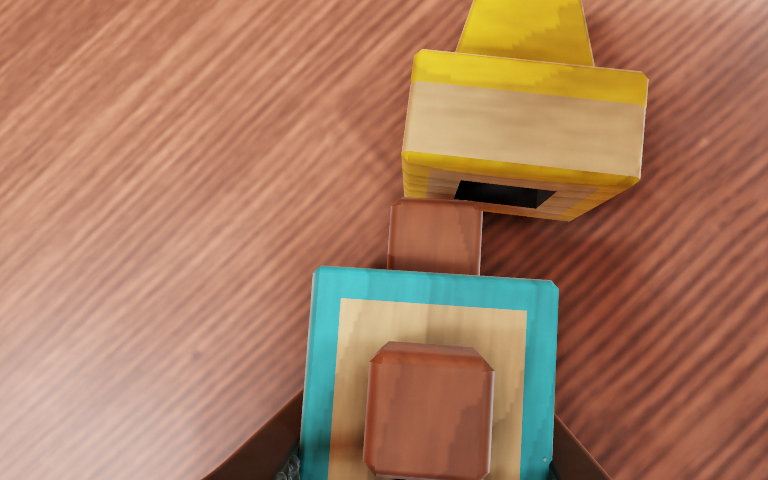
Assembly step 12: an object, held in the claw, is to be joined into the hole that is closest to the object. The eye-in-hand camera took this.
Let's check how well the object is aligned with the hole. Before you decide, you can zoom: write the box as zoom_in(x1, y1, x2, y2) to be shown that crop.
zoom_in(220, 60, 640, 480)
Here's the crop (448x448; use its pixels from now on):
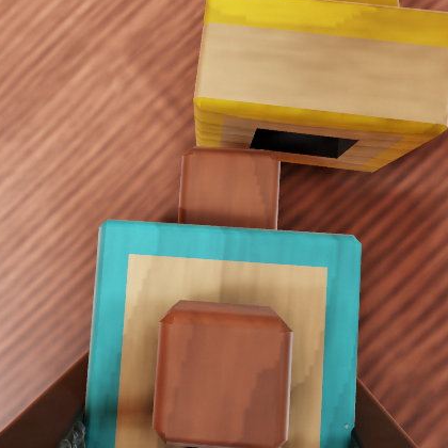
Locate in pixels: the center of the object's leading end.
(230, 154)
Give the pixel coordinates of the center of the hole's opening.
(299, 144)
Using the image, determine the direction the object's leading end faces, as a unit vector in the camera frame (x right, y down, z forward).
[0.07, -0.99, 0.09]
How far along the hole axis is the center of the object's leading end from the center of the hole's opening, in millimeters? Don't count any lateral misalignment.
2.9 mm
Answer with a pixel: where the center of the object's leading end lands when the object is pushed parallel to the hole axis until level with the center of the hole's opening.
(232, 135)
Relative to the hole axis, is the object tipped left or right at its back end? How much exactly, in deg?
Right, 3°
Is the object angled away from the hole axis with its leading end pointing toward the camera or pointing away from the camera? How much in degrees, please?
Toward, 2°
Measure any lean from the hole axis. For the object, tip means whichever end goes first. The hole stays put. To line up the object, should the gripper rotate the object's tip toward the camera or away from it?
Rotate the tip 2° away from the camera.
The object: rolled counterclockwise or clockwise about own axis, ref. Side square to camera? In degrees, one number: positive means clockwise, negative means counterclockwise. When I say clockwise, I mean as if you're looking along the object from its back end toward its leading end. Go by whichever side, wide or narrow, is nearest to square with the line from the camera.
1
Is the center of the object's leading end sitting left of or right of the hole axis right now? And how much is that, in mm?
Left, 9.9 mm
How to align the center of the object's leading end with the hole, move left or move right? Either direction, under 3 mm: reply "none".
Right
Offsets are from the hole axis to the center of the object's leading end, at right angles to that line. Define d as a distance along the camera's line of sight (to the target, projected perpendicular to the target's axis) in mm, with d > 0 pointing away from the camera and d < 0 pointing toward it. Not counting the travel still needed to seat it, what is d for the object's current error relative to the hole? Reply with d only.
-2.0
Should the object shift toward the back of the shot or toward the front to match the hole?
Toward the back
